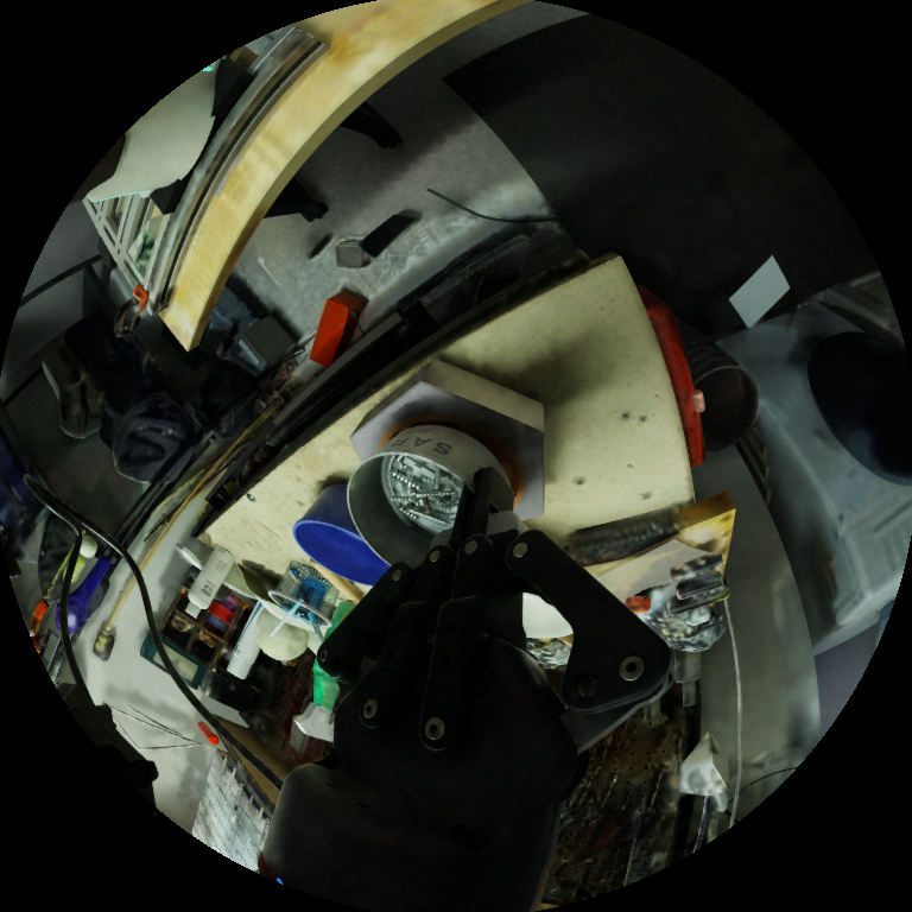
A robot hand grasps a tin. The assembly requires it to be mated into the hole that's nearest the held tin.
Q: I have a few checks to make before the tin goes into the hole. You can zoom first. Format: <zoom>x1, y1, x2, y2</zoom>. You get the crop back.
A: <zoom>320, 340, 560, 580</zoom>
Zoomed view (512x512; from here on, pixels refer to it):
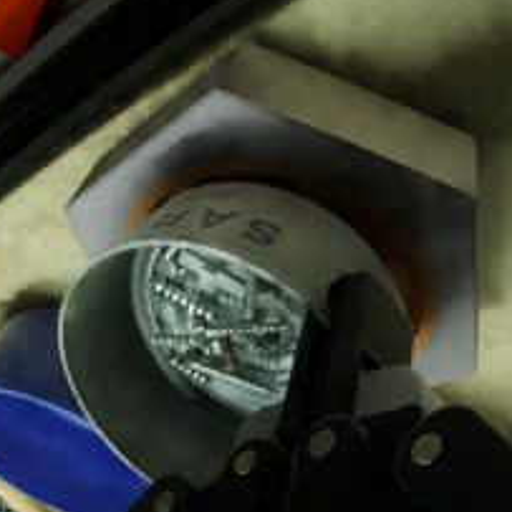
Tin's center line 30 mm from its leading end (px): (214, 389)

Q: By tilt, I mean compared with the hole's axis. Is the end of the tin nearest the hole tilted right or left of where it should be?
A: right

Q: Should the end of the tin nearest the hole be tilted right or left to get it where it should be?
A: left
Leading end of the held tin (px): (263, 322)

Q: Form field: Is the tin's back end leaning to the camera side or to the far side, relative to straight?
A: The back end leans 11° to the camera side.
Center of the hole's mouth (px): (274, 295)
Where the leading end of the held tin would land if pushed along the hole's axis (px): (272, 293)
